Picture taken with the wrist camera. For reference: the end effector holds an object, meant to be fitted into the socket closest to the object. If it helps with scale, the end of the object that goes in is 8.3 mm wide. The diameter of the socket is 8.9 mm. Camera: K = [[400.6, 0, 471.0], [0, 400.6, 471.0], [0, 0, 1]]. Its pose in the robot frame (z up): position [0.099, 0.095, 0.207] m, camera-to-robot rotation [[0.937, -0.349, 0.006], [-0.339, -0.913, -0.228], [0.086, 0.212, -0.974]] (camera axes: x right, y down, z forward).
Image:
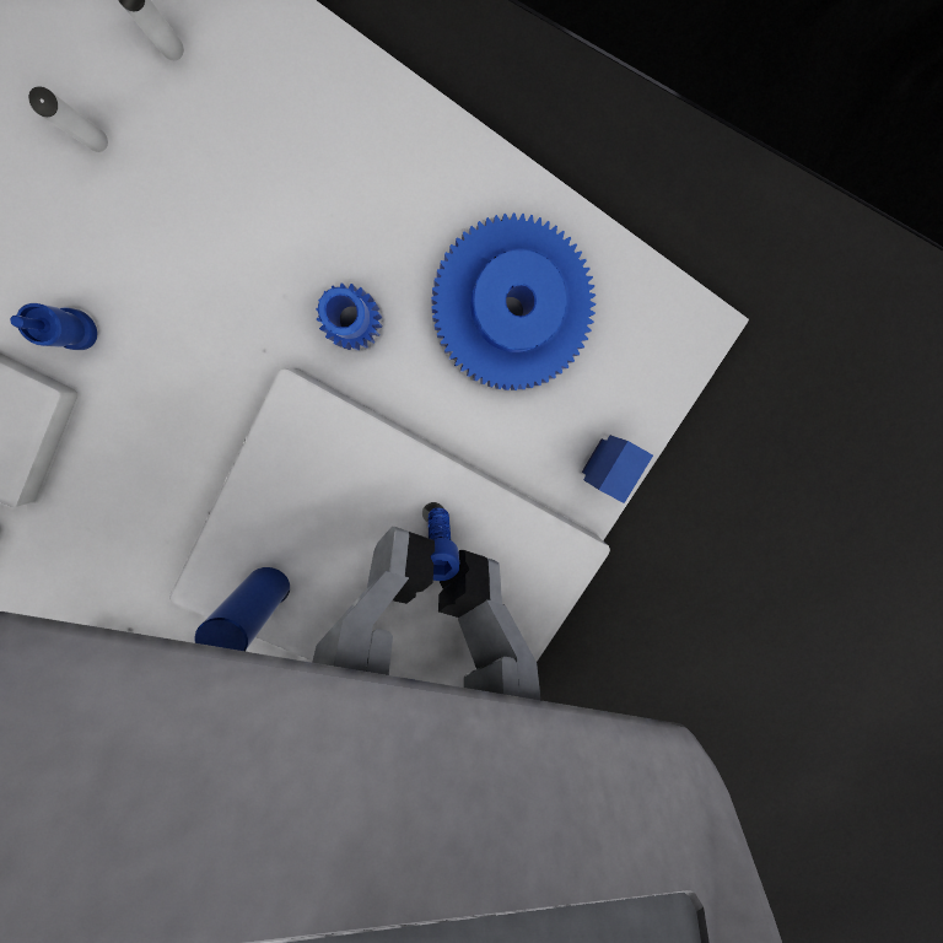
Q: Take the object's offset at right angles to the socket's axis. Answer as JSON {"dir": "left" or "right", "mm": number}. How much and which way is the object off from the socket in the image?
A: {"dir": "right", "mm": 2}
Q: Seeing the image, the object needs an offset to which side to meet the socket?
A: The left
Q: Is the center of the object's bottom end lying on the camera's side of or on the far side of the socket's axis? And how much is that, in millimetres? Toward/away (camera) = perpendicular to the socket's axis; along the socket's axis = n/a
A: 0 mm
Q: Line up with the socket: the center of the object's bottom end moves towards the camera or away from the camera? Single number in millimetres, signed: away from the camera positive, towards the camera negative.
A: 0
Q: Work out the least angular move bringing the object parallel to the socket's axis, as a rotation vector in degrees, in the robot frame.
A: [-19, 6, 0]
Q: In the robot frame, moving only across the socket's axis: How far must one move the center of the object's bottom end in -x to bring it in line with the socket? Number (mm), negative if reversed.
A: 2
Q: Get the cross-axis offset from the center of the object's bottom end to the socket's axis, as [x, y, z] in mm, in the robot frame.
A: [-1.9, 0.5, 0.0]
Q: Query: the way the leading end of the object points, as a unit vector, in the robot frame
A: [0.10, 0.32, -0.94]
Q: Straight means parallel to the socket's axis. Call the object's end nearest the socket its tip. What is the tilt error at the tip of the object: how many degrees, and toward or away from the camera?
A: 20° toward the camera
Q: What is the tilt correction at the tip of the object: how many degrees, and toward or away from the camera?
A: 20° away from the camera
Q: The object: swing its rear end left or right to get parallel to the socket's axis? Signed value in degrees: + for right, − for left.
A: -1
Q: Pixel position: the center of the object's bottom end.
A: (438, 515)
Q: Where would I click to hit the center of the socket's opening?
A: (433, 513)
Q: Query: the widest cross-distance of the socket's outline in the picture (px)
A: 22
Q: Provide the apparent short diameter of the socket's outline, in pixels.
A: 21
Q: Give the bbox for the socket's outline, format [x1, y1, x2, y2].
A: [422, 502, 444, 523]
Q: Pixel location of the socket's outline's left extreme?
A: (422, 513)
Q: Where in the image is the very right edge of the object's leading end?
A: (449, 514)
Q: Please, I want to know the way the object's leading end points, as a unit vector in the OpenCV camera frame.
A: [-0.09, -0.53, 0.84]
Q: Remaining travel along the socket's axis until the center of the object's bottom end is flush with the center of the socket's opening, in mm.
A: 3 mm
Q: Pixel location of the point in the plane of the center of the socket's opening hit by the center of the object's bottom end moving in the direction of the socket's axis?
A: (438, 512)
